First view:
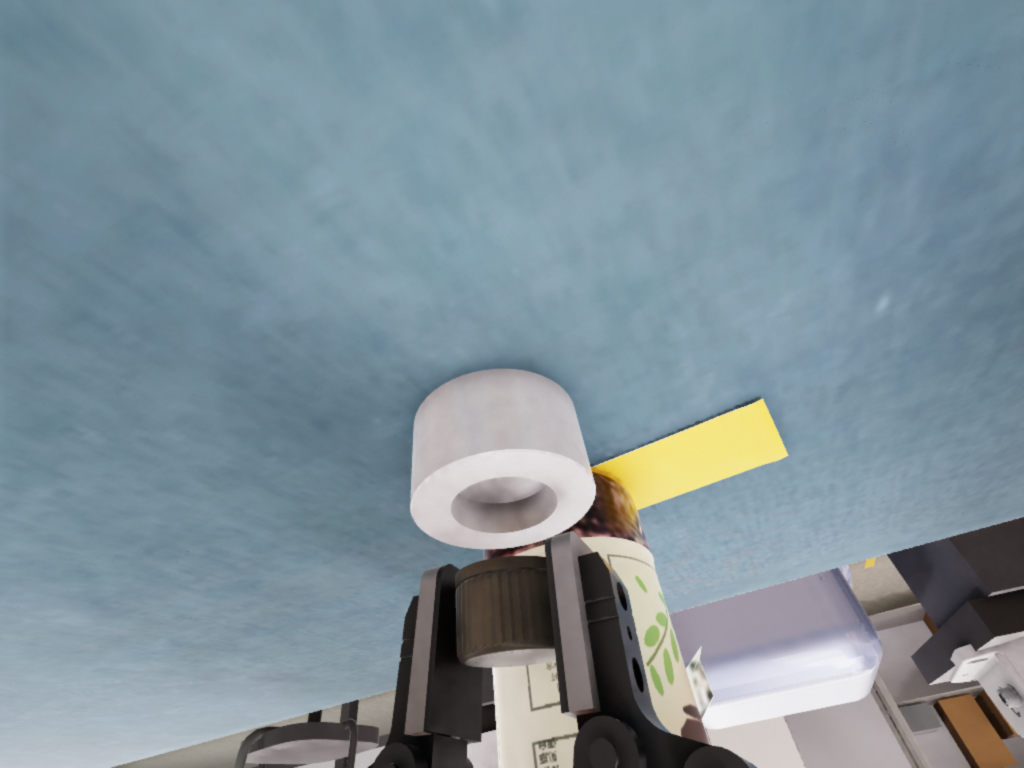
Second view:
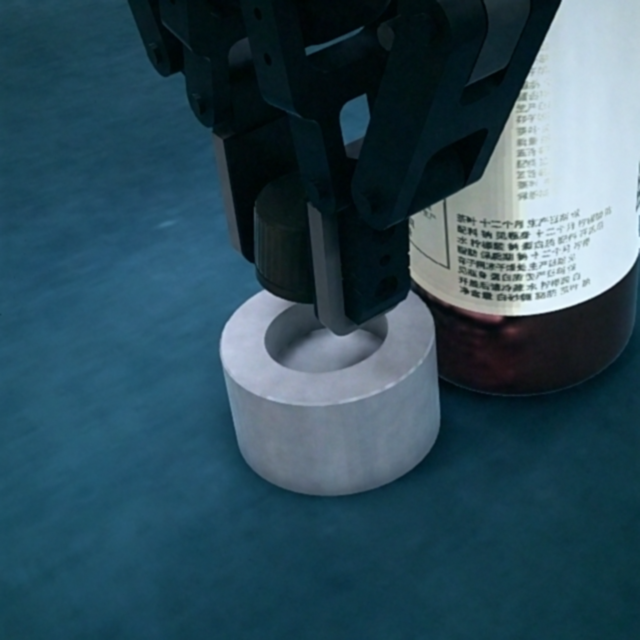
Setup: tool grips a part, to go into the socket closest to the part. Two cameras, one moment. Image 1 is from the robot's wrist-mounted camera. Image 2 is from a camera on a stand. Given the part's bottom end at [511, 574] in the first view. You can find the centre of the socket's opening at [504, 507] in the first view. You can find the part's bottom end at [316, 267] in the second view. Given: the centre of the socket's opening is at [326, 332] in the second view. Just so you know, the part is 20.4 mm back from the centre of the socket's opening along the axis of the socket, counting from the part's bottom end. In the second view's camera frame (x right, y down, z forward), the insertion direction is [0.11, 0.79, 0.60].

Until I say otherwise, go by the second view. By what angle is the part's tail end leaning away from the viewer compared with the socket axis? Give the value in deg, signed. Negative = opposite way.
-1
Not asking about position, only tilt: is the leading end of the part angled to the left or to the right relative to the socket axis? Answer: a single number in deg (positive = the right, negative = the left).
-7
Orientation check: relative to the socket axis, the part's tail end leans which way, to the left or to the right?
right
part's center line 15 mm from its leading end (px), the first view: [516, 636]
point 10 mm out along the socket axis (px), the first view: [508, 538]
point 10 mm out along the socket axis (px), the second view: [322, 300]
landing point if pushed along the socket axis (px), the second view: [324, 332]
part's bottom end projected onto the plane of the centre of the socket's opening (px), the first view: [504, 506]
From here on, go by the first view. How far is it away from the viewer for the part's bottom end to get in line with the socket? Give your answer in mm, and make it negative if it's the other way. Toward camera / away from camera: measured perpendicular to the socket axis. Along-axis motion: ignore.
0
